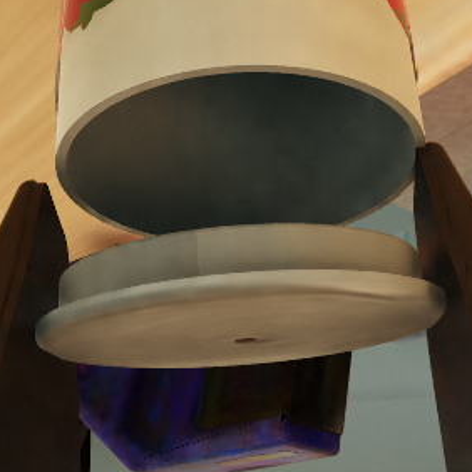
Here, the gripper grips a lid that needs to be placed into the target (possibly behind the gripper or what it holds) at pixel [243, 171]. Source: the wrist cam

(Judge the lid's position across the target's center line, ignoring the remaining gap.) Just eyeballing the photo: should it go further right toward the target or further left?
It should go further right.

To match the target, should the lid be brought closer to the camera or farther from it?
Closer

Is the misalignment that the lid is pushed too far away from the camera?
Yes

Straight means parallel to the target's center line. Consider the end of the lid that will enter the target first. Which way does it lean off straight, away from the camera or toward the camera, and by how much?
Toward the camera, 8°

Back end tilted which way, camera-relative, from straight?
Away from the camera.

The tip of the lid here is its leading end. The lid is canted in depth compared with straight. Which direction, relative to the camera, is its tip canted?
Toward the camera
